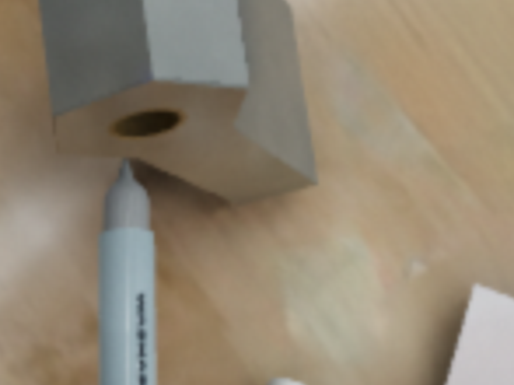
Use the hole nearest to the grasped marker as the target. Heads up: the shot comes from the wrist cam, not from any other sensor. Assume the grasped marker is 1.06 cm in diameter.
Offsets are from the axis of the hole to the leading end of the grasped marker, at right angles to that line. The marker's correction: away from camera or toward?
Toward the camera.

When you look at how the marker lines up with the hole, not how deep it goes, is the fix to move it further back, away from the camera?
No

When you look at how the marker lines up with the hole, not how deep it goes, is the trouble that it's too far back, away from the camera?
Yes

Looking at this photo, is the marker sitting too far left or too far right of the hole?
It's sitting too far left.

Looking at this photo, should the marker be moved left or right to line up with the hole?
It should be moved right.

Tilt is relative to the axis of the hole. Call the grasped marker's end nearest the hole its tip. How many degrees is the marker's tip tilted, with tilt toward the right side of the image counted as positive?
7°

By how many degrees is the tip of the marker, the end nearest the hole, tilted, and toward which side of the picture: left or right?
7° to the right
